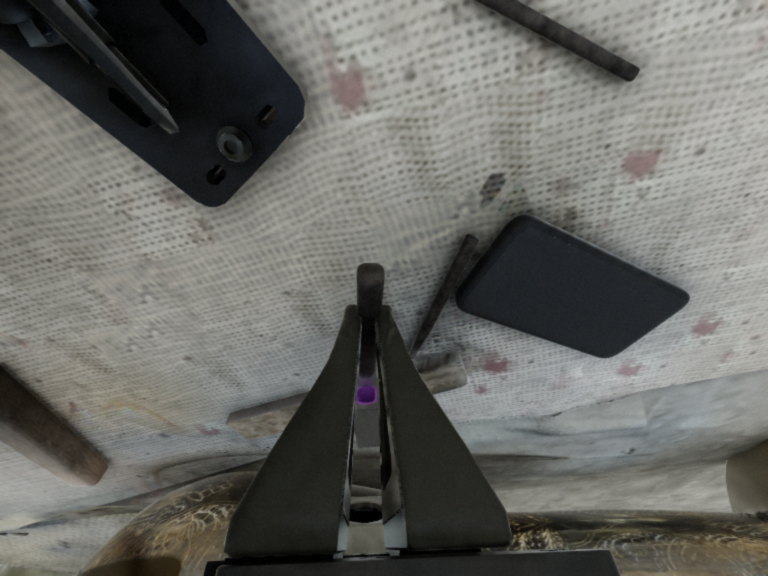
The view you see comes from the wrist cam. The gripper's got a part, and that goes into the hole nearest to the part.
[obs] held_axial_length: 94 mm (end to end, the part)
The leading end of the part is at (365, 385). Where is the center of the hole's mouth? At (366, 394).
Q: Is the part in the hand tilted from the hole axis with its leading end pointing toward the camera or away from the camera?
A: Away

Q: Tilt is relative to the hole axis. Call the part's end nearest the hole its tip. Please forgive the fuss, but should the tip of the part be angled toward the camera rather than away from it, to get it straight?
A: Yes

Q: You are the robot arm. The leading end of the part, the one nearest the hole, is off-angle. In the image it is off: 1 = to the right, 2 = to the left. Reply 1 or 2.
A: 2

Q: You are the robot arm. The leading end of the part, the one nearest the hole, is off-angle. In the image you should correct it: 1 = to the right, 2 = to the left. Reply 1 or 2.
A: 1

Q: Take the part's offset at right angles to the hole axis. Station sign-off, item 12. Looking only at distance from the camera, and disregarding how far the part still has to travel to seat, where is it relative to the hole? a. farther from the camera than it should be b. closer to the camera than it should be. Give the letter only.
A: a

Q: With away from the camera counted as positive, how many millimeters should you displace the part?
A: -2.8 mm

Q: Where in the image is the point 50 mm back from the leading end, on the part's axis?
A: (367, 340)

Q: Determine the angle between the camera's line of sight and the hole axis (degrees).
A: 32.4°

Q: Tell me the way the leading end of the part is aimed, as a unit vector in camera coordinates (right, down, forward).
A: [-0.06, 0.63, 0.77]

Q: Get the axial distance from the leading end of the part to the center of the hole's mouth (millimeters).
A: 4.8 mm

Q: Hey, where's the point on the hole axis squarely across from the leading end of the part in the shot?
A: (365, 389)

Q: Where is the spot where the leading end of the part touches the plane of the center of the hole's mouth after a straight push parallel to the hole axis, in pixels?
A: (366, 390)
